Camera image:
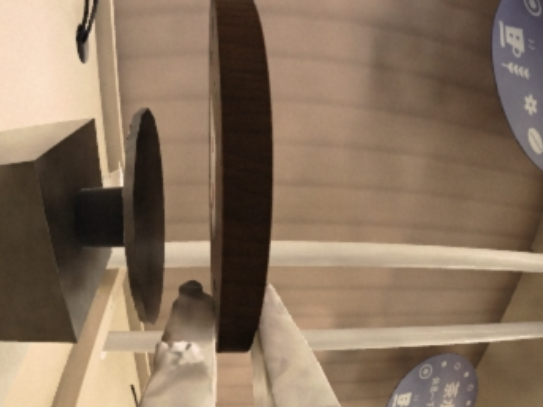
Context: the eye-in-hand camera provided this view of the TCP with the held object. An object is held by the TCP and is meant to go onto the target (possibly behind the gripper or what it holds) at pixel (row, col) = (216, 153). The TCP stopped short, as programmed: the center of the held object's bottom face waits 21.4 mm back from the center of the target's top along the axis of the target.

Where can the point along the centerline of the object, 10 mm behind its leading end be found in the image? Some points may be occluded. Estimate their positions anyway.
(238, 172)
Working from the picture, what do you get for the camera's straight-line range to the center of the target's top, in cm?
13.9 cm
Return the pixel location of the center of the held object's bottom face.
(212, 171)
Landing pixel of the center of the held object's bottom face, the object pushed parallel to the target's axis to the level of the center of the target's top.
(156, 173)
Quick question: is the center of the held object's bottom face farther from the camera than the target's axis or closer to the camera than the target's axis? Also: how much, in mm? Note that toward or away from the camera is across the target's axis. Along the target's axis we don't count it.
Hard to tell from this view: somewhere between 1.0 mm farther and 17.0 mm farther. A closer look or another angle would help.
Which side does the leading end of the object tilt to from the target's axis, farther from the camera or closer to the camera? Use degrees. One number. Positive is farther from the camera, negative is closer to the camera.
-1
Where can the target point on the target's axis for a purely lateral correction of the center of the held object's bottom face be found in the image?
(213, 215)
